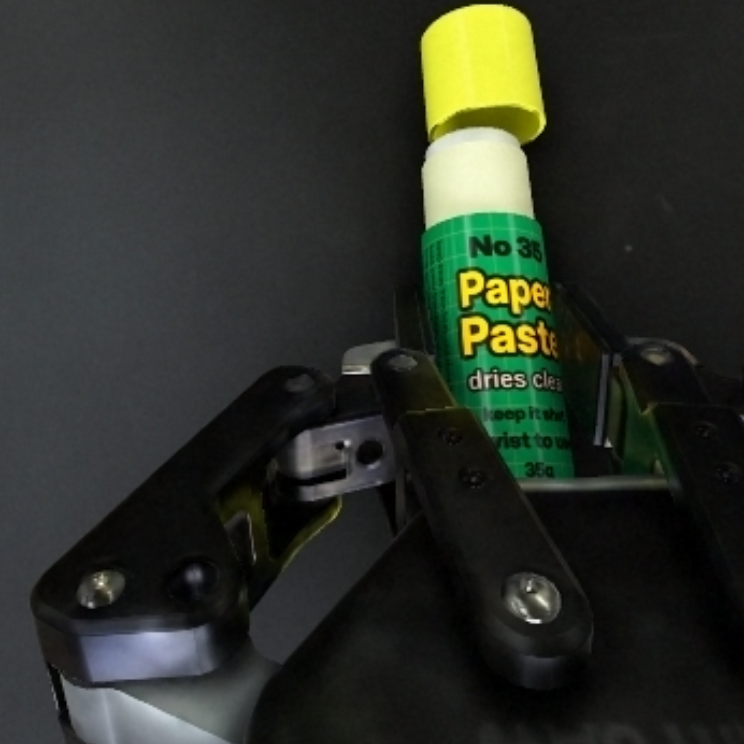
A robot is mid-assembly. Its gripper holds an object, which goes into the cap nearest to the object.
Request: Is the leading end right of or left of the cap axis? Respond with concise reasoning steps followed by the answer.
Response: Leading end at (472, 150), cap at (486, 132)
Gap along the axis ≈ 3.9 mm
Pushed straight in, it lands at (470, 137)
Its miss has a component of 15.9 px left
Scale that way ≈ 3.86 px/mm
Offset = 15.9 / 3.86 = 4.1 mm
So: left
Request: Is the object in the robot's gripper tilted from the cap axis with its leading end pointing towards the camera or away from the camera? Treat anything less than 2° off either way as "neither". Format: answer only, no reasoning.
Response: away
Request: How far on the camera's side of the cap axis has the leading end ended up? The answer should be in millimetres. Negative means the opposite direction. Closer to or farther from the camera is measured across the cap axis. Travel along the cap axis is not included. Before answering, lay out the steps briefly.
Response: Leading end at (472, 150), cap at (486, 132)
Gap along the axis ≈ 3.9 mm
Pushed straight in, it lands at (470, 137)
Its miss has a component of 2.8 px away from the camera
Scale that way ≈ 1.66 px/mm
Offset = 2.8 / 1.66 = 1.7 mm
So: -1.7
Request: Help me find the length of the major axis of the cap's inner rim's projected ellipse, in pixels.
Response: 108 px
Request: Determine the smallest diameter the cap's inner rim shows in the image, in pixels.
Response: 47 px
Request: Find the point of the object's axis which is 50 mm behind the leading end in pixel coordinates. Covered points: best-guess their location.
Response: (490, 334)
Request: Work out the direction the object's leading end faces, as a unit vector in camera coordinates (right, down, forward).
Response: [-0.02, -0.93, 0.37]
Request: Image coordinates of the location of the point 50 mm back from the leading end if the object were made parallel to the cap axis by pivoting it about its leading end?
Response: (492, 337)
